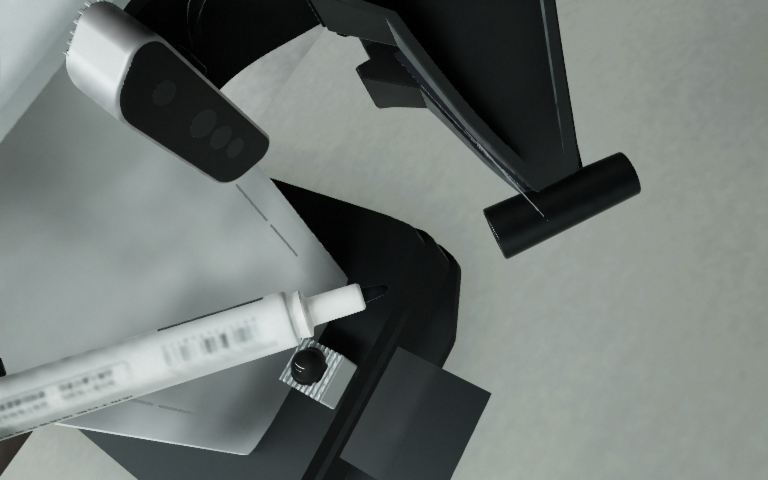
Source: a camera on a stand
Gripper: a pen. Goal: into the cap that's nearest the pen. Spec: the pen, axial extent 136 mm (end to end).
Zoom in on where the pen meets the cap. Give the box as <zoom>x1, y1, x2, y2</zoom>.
<zoom>250, 100, 570, 420</zoom>
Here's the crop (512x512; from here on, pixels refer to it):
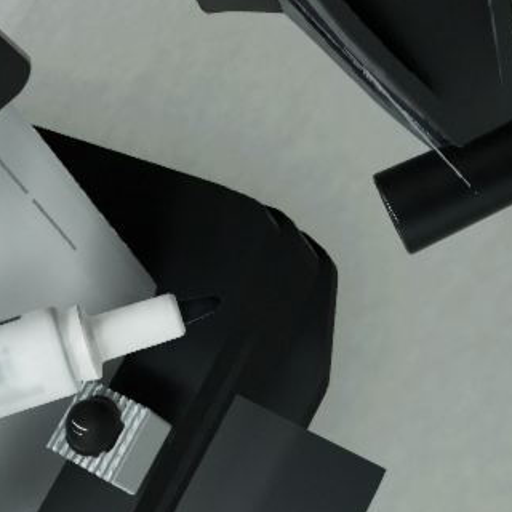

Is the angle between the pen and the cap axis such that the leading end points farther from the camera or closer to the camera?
Farther

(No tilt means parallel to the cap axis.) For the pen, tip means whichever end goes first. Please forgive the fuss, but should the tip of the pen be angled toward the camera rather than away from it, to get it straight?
Yes

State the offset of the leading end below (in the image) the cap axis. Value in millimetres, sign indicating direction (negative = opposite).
+1

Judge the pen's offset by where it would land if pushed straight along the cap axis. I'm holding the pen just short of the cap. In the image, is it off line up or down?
down

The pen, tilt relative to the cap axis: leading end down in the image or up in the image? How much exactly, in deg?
Down, 8°

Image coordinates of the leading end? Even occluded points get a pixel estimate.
(221, 300)

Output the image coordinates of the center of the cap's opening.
(390, 215)

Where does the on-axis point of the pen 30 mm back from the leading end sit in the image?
(47, 354)

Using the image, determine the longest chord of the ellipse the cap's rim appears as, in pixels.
73 px

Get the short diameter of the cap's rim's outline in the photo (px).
2 px

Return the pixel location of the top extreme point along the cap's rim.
(374, 182)

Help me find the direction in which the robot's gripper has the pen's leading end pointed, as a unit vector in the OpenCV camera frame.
[0.95, -0.29, 0.07]

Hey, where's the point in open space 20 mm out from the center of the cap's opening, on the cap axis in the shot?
(278, 267)

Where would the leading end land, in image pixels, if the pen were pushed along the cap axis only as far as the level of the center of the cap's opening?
(392, 220)

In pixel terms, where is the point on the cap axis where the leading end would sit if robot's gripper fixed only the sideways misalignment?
(217, 296)
